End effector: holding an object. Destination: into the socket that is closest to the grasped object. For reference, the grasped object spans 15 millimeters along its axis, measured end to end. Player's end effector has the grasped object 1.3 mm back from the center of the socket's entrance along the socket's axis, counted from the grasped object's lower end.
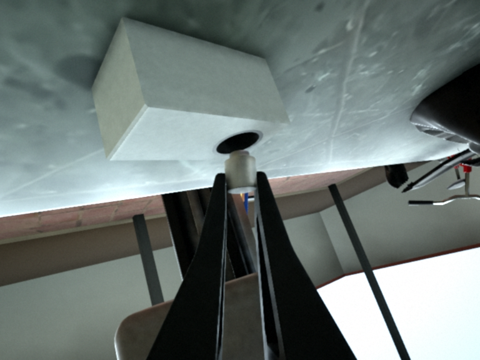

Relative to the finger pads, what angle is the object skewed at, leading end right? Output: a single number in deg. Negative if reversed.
-5

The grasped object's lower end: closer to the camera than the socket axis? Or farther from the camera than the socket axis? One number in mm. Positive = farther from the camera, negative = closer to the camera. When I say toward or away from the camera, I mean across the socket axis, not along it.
6.4

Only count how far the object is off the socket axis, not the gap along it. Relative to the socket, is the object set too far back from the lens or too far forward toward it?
Too far back from the lens, 6.4 mm.

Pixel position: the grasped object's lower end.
(239, 153)

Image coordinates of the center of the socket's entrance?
(237, 143)

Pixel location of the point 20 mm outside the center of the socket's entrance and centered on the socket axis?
(255, 194)

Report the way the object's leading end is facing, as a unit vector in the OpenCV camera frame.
[-0.11, -0.96, 0.26]

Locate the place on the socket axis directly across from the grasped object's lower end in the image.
(238, 146)

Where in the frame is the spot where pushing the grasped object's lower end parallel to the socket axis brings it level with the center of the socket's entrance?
(237, 150)

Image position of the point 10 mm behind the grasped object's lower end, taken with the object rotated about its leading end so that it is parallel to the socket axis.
(247, 177)
